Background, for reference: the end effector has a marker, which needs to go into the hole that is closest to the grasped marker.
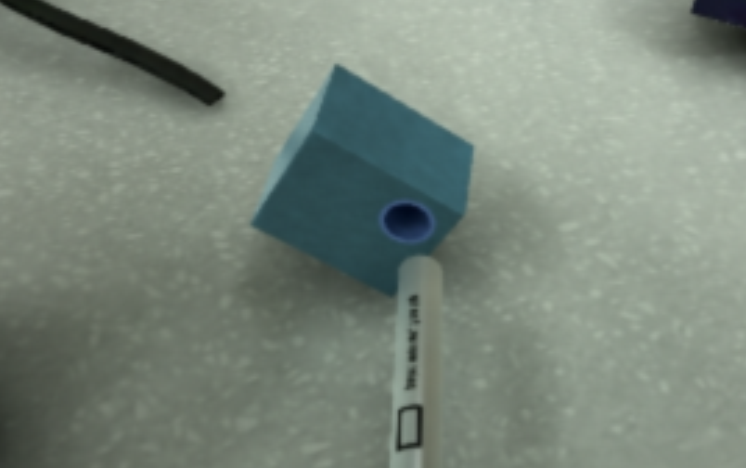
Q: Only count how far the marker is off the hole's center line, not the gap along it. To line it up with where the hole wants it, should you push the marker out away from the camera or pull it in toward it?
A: Push out

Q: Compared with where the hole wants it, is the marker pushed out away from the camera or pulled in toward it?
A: Pulled in

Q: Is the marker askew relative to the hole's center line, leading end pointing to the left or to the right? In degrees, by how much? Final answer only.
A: Left, 6 degrees
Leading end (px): (420, 268)
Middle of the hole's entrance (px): (407, 222)
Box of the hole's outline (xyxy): [384, 203, 430, 239]
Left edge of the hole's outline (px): (384, 217)
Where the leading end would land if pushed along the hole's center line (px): (429, 216)
